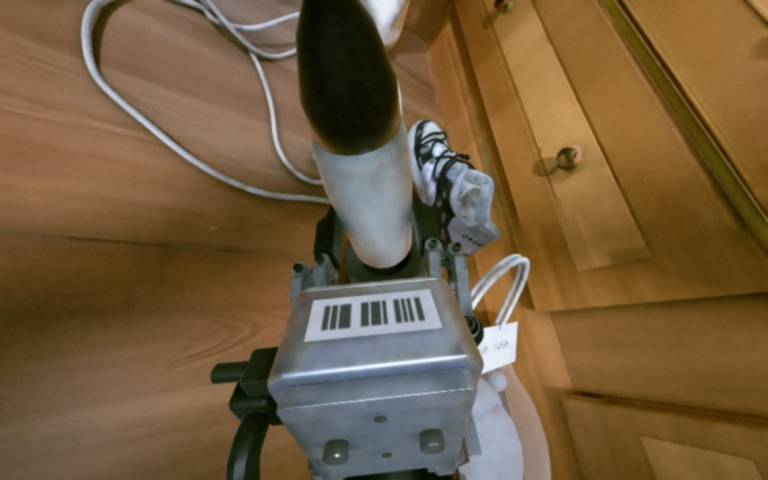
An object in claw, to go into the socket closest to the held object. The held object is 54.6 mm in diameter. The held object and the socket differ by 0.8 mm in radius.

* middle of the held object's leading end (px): (382, 242)
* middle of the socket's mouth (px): (385, 250)
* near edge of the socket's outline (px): (390, 275)
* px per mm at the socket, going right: 0.9
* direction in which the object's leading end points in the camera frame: [0.10, 0.46, 0.88]
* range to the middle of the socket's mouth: 25.6 cm
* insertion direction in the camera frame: [0.10, 0.48, 0.87]
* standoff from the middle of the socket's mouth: 29.3 mm
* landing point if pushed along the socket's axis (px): (385, 255)
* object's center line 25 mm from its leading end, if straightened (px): (379, 228)
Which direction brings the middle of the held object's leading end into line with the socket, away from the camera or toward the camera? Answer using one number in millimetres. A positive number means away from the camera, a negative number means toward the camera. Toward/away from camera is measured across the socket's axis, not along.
5.7
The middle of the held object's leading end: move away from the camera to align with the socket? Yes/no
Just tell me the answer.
yes
